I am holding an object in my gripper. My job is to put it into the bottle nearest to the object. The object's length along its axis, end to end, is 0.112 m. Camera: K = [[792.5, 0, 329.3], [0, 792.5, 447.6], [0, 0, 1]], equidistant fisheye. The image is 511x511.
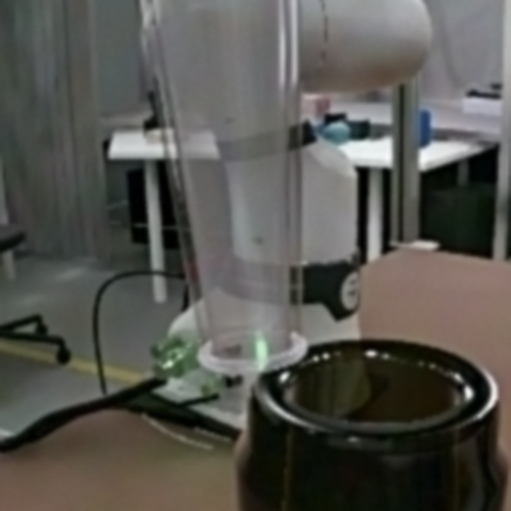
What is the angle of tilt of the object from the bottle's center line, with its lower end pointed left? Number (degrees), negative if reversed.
-3.5
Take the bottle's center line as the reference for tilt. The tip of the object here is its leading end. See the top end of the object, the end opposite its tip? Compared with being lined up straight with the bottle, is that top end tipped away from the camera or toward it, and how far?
Away from the camera, 2.7 degrees.
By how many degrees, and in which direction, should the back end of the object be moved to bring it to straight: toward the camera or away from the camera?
2.7°, toward the camera
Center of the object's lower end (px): x=253, y=357
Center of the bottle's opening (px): x=374, y=382
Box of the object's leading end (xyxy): [198, 339, 308, 377]
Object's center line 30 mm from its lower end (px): x=226, y=84
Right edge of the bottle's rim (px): x=462, y=382
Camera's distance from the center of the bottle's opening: 9.0 cm
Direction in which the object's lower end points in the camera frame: [0.07, 0.90, 0.44]
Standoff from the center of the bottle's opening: 3.6 mm
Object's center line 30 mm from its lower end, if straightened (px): x=243, y=83
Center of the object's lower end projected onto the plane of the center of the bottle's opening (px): x=254, y=386
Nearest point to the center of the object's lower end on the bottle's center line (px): x=375, y=353
